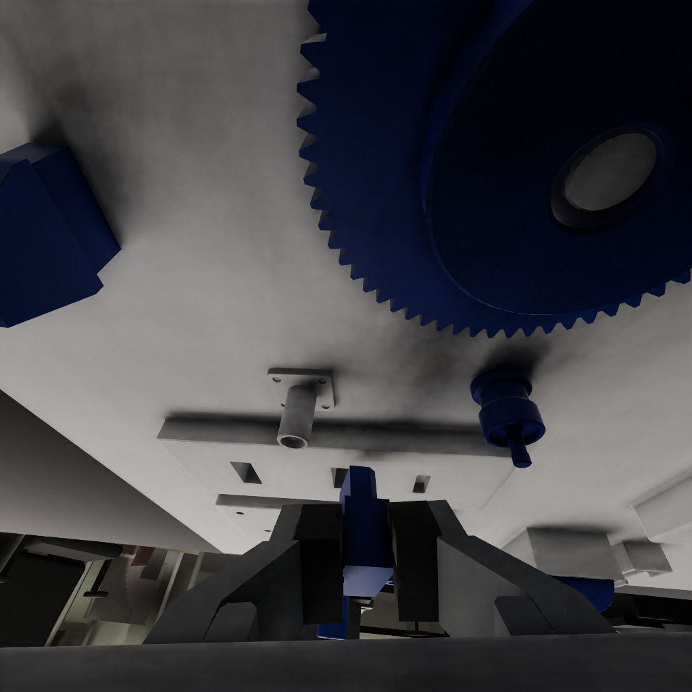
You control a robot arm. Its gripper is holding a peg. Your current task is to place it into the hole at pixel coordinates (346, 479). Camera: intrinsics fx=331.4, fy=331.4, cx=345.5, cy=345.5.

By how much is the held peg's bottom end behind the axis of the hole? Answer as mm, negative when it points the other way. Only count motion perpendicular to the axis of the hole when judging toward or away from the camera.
-18.9
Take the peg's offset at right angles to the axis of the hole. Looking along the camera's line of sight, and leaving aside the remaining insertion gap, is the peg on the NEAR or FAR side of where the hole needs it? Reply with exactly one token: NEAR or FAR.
NEAR
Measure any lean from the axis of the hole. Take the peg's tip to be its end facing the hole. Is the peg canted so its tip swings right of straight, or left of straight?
Left
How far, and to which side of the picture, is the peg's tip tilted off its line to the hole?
5° to the left
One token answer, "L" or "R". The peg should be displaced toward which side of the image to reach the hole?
L
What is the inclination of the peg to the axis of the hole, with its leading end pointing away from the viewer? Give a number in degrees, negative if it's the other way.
9
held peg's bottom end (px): (357, 481)
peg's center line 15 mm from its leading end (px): (359, 533)
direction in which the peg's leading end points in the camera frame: [-0.01, -0.62, 0.79]
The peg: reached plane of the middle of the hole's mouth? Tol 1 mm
no
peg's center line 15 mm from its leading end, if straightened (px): (354, 535)
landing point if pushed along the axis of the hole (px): (358, 457)
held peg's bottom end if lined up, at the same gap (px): (344, 501)
